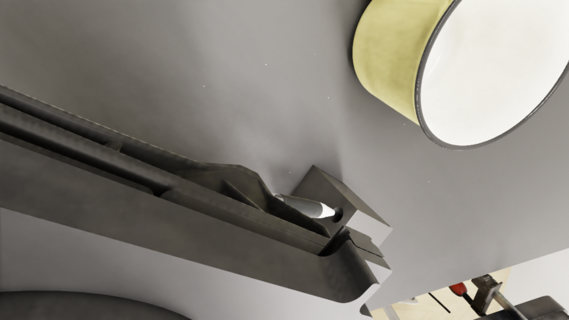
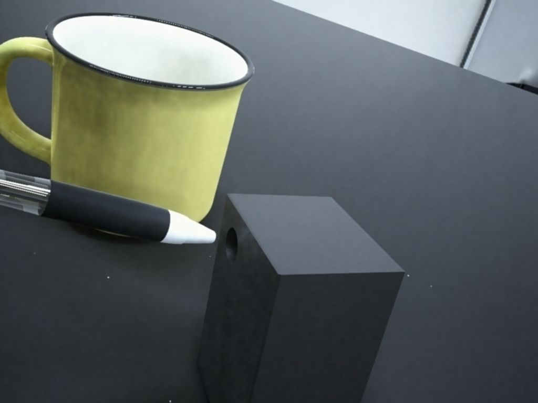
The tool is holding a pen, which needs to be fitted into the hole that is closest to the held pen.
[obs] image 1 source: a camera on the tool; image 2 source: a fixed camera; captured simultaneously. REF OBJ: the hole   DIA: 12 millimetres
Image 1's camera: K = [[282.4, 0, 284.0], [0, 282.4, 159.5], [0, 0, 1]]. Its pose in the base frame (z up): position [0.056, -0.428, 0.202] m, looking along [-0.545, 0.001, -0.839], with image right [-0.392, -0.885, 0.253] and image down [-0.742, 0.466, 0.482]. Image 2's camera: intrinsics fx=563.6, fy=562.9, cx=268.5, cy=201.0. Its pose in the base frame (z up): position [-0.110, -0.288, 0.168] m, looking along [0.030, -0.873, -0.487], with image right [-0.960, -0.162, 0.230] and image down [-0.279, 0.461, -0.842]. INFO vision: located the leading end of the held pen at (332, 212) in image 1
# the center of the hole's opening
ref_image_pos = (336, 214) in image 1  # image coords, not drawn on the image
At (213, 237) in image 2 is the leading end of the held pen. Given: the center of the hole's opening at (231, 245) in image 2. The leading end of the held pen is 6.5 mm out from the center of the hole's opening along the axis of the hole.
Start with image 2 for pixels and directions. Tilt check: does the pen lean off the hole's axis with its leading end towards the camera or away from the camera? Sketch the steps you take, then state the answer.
If it were straight, the pen would be seen about 73° from end-on
It's seen about 61° from end-on
Its tail end leans 73 - 61 = 12° towards the camera, so its leading end points away from the camera
Final answer: Away
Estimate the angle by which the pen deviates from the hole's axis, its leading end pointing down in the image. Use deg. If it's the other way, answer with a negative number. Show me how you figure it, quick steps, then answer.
Leading end at (213, 237)
50 mm back along its center line: (58, 200)
If it were straight, that would be at (48, 236)
The difference has a component of 34.7 px up in the image
At about 3.52 px/mm, that's 34.7 / 3.52 = 9.9 mm
Its tail end leans asin(9.9 / 50) = 11° that way, so its leading end points down in the image
Final answer: +11
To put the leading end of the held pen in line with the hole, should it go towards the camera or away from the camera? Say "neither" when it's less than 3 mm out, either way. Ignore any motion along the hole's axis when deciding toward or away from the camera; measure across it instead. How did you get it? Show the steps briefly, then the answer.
Image 2: leading end at (213, 237), hole at (231, 245)
Image 1: leading end at (332, 212), hole at (336, 214)
Let g be the gap along the axis, d the offset away from image 2's camera, and s the offset downward in image 2
s ≈ -2.6 mm
In image 2 it looks 6.0 mm out along the axis: 0.95 g + 0.33 d = 6.0
In image 1 it looks 0.0 mm across the axis (down is positive): -0.97 d + 0.23 s = 0.0
Solving: g = 6.5 mm, d = -0.6 mm
Final answer: neither
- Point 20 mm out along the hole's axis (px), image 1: (316, 204)
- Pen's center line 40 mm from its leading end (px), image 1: (293, 205)
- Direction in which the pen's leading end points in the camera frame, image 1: [0.69, 0.23, 0.68]
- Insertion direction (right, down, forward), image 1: [0.76, 0.43, 0.48]
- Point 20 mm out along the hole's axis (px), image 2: (171, 245)
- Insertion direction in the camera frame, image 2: [0.92, 0.03, 0.39]
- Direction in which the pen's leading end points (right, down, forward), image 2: [0.80, 0.24, 0.56]
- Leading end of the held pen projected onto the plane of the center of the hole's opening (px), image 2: (232, 237)
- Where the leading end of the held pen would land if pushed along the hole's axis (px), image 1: (339, 215)
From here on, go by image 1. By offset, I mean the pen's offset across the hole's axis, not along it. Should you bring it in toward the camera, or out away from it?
Out away from it
